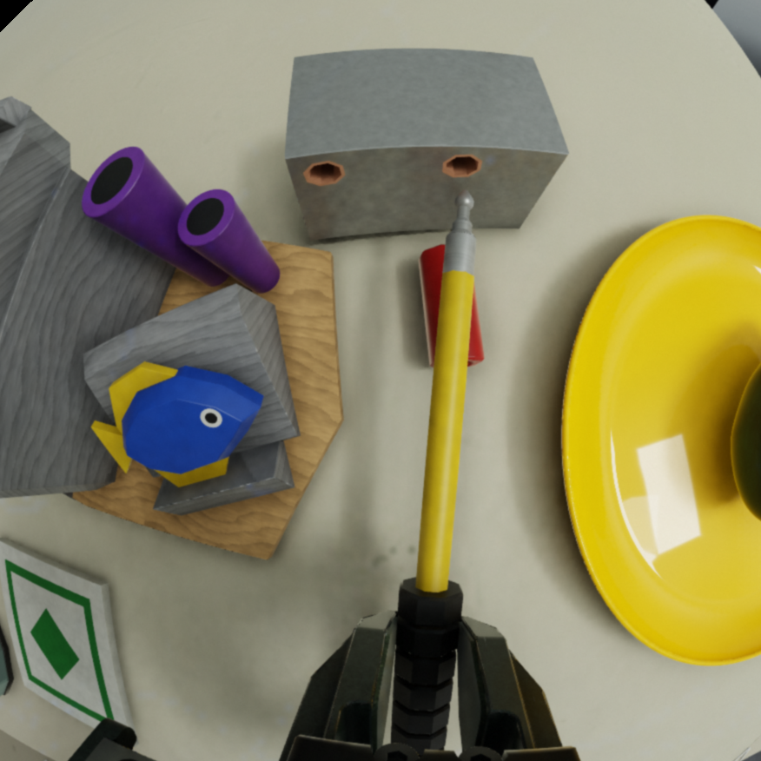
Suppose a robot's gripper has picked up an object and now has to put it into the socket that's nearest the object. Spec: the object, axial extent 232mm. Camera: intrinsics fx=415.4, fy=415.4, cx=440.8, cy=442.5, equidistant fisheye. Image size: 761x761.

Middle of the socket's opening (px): [462, 166]
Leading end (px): [465, 190]
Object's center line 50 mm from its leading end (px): [452, 342]
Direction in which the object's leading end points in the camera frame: [0.09, -1.00, -0.02]
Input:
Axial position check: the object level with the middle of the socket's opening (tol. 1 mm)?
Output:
No
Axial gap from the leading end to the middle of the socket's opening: 8.3 mm
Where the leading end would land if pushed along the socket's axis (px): [461, 170]
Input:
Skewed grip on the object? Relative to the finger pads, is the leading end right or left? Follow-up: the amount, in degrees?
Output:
0 deg
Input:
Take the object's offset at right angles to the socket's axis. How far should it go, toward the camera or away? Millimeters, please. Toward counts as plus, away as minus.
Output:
+2.5 mm
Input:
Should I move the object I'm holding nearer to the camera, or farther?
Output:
I should move it nearer.
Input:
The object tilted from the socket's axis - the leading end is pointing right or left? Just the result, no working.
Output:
Right
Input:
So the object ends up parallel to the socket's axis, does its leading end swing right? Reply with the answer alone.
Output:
No
